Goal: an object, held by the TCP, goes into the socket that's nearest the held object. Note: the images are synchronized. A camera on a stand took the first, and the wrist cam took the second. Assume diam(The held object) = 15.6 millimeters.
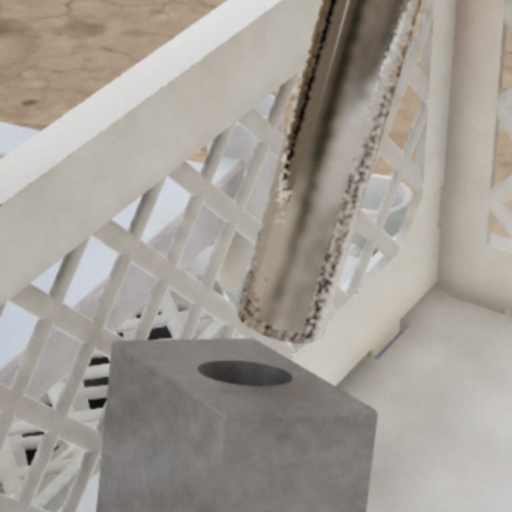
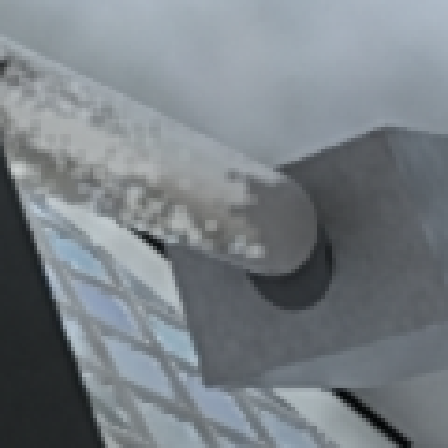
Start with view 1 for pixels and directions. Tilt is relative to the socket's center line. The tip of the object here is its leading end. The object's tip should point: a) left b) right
b

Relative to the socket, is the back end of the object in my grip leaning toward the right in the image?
Yes

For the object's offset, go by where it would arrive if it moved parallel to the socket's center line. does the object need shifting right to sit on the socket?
no

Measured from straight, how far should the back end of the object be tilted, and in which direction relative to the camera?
11°, away from the camera

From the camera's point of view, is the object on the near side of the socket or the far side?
The near side.

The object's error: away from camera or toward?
Toward the camera.
